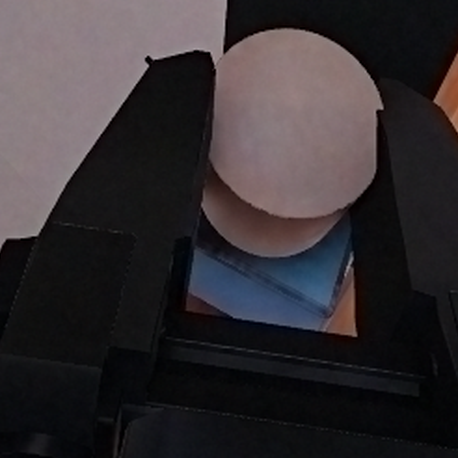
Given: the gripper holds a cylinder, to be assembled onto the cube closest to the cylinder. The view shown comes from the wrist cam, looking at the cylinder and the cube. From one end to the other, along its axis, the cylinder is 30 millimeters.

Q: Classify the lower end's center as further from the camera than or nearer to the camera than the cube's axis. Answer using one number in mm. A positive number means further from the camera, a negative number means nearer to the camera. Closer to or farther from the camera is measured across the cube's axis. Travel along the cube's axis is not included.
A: 0.4

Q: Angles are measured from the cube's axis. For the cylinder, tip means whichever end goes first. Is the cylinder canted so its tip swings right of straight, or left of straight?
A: Left

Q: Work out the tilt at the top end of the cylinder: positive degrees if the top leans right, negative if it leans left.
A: +4°

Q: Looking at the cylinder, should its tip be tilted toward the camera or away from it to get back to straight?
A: toward

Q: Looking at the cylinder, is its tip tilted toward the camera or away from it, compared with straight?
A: away

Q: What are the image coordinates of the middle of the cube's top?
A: (285, 202)

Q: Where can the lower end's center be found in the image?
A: (270, 169)

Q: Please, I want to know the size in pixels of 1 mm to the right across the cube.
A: 5.0

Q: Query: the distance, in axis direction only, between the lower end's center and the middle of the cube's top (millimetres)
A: 10.3 mm

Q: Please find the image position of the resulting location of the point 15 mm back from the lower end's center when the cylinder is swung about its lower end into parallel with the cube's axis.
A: (279, 129)

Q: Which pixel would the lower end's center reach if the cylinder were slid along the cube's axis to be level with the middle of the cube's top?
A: (265, 193)
